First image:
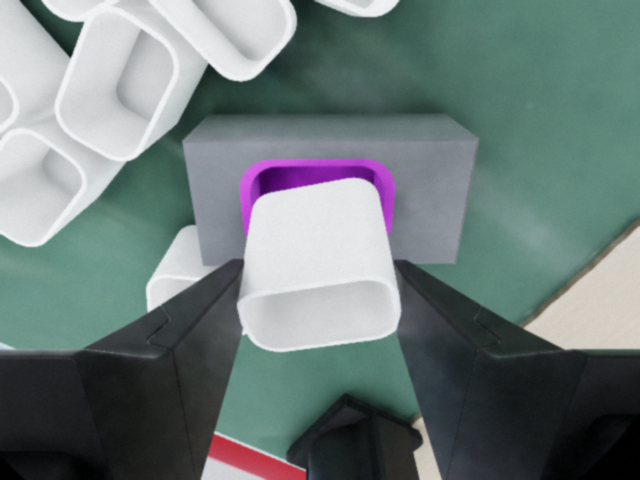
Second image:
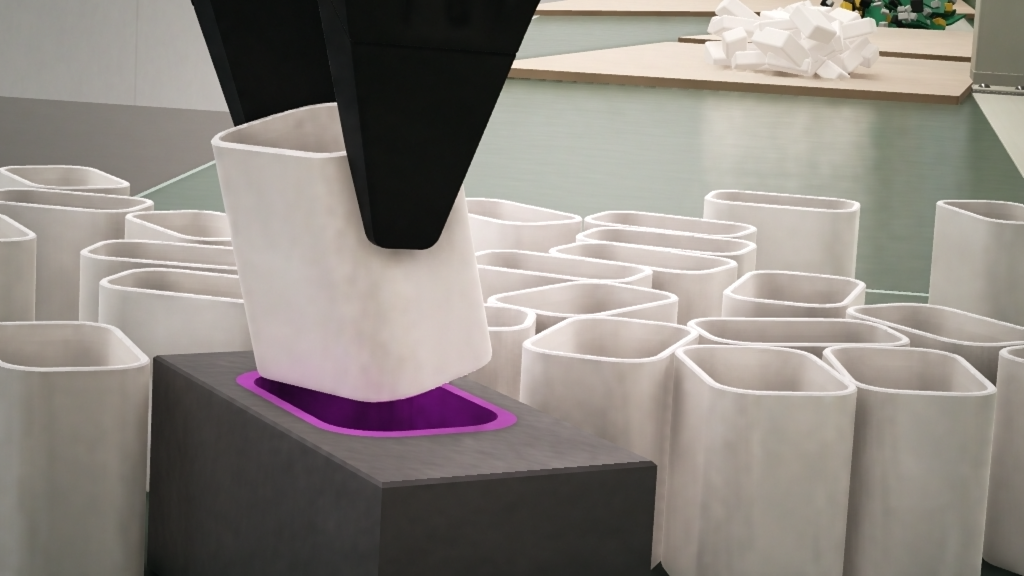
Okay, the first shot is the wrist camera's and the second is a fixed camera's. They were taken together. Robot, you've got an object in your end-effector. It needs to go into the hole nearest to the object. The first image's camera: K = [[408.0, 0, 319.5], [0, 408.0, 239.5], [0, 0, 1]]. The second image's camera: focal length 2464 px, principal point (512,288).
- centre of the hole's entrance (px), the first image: (317,209)
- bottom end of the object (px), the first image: (318,216)
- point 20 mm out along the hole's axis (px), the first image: (318,236)
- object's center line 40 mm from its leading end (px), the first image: (319,312)
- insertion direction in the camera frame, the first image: [-0.02, -0.48, 0.88]
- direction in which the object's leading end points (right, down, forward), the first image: [-0.02, -0.68, 0.73]
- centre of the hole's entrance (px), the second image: (373,398)
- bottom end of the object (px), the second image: (373,365)
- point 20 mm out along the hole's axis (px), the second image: (378,282)
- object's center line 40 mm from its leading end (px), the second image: (331,139)
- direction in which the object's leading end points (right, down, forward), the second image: [0.16, 0.95, 0.28]
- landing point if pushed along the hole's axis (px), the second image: (372,398)
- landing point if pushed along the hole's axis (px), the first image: (317,209)
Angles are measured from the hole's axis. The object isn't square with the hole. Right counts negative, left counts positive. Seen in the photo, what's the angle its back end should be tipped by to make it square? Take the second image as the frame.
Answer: -13°
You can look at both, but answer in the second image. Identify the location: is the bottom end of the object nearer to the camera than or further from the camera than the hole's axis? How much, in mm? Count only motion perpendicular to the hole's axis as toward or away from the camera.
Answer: nearer, 0.1 mm
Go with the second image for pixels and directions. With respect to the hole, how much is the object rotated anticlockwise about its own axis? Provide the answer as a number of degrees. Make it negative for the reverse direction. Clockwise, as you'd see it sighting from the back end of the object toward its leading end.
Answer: 12
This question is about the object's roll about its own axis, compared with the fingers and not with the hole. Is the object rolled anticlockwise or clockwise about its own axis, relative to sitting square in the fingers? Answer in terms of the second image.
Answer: anticlockwise
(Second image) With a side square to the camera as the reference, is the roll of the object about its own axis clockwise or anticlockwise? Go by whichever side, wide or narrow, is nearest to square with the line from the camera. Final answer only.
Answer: anticlockwise
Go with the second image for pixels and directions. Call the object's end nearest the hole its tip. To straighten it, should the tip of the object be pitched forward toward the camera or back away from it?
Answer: The tip should be pitched forward toward the camera.
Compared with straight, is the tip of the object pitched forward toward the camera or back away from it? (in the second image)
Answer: The tip is pitched back away from the camera.
